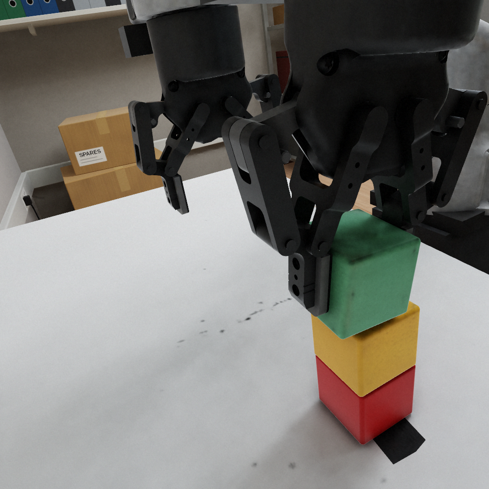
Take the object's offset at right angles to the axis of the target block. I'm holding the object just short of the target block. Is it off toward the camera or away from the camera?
It's off toward the camera.
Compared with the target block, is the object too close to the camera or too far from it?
Too close
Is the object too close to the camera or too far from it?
Too close
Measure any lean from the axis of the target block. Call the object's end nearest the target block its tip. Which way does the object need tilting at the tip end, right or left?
Right
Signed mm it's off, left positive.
8.9 mm
